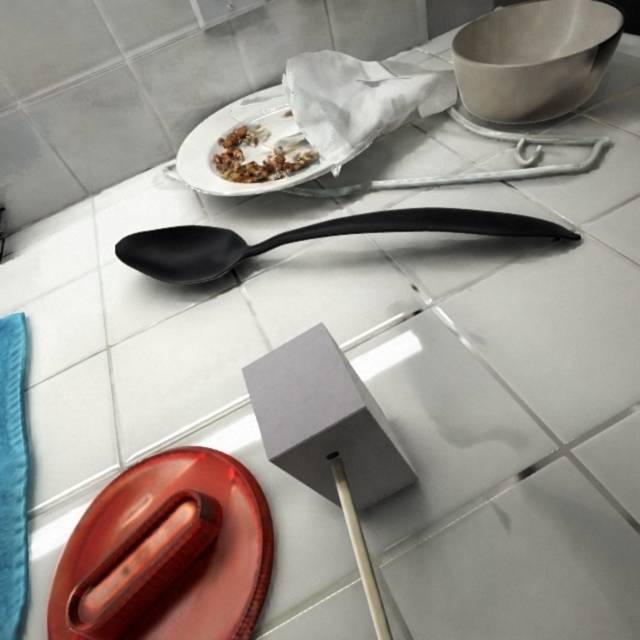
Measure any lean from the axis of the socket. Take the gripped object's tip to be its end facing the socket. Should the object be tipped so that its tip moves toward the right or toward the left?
Its tip should move toward the left.
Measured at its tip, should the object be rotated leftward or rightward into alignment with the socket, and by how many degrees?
Leftward, 6.5°
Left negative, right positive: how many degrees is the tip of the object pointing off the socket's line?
6.5°
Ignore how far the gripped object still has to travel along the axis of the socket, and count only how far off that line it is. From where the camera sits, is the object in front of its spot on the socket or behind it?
in front
